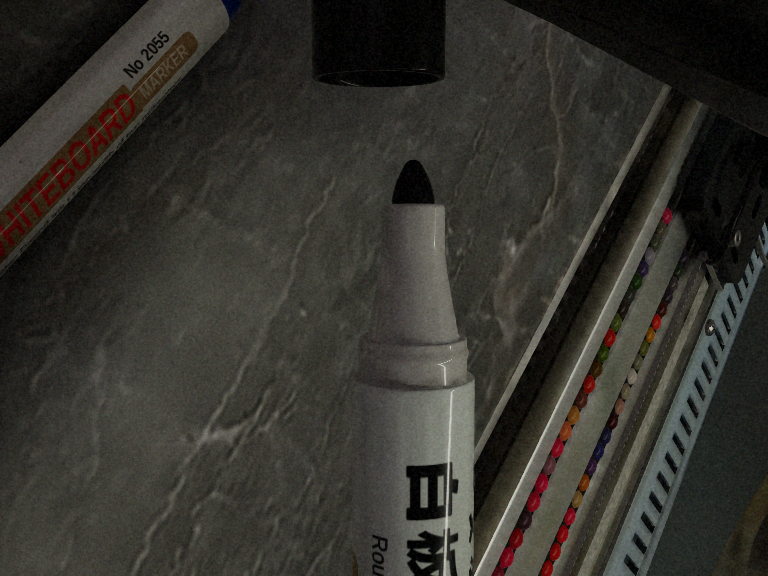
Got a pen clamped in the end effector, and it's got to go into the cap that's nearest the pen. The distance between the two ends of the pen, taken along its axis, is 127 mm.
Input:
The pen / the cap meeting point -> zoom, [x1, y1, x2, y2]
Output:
[210, 0, 600, 390]
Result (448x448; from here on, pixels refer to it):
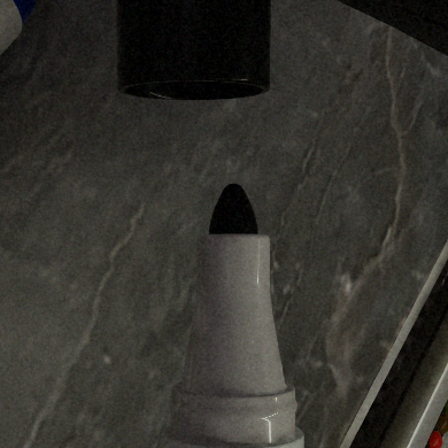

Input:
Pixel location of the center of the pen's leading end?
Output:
[233, 183]

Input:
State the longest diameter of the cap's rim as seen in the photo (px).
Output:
133 px

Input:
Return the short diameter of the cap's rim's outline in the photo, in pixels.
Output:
18 px

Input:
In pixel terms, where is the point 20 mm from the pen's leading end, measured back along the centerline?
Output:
[233, 393]

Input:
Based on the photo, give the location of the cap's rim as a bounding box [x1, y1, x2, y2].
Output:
[127, 81, 259, 99]

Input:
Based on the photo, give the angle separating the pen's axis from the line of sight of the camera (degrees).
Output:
85 degrees

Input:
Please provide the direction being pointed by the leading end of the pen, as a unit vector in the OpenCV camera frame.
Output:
[0.00, -1.00, -0.10]

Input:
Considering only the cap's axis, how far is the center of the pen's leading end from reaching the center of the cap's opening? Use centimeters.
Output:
0.84 cm

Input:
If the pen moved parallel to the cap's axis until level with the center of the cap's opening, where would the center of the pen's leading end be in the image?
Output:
[233, 91]

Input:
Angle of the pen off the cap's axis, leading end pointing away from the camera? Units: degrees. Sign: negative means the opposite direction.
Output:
4

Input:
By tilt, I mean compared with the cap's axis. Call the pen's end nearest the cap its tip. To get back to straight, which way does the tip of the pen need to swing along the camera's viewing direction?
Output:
Toward the camera

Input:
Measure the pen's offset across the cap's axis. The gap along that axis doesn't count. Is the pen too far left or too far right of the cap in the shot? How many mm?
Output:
Right, 3.7 mm

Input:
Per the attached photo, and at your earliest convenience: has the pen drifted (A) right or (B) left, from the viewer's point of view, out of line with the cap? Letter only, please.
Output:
A
